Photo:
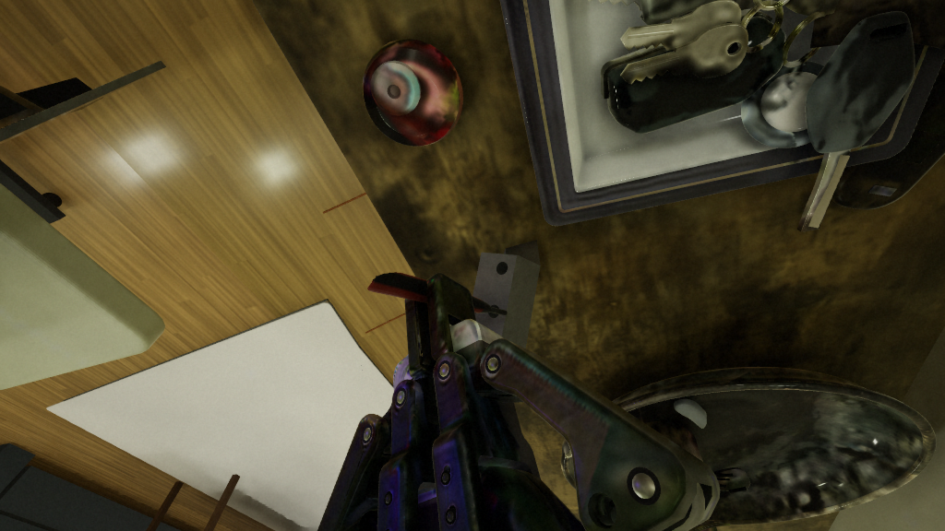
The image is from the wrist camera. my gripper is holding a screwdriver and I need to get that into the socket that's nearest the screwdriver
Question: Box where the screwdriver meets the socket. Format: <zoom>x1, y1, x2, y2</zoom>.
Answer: <zoom>440, 280, 540, 380</zoom>
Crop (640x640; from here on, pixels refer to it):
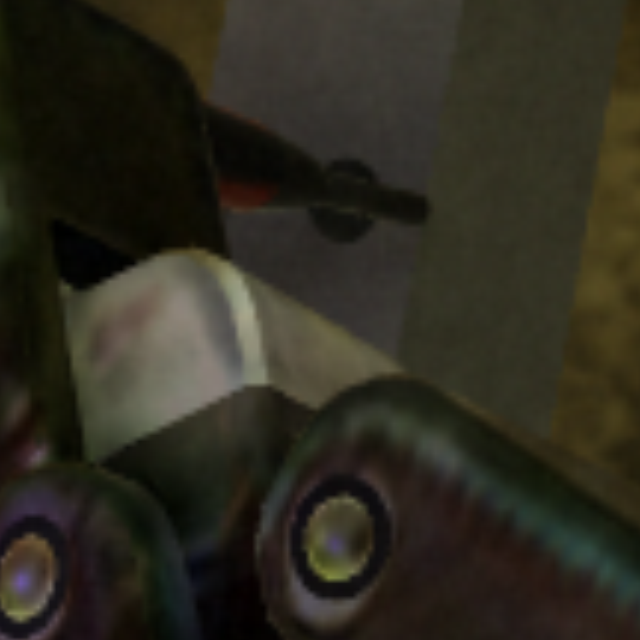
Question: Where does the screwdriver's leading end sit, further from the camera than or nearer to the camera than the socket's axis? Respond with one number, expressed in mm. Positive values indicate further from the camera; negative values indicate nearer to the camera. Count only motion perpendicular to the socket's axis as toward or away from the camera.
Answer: -7.0
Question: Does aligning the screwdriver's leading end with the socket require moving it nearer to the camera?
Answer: No
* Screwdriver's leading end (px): (415, 209)
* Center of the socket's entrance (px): (344, 200)
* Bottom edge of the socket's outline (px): (335, 243)
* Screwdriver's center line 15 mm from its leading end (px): (315, 186)
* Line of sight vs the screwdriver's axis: 32°
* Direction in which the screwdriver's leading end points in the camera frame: [0.58, 0.22, 0.78]
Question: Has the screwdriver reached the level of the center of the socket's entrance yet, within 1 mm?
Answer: Yes
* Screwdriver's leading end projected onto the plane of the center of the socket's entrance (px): (415, 209)
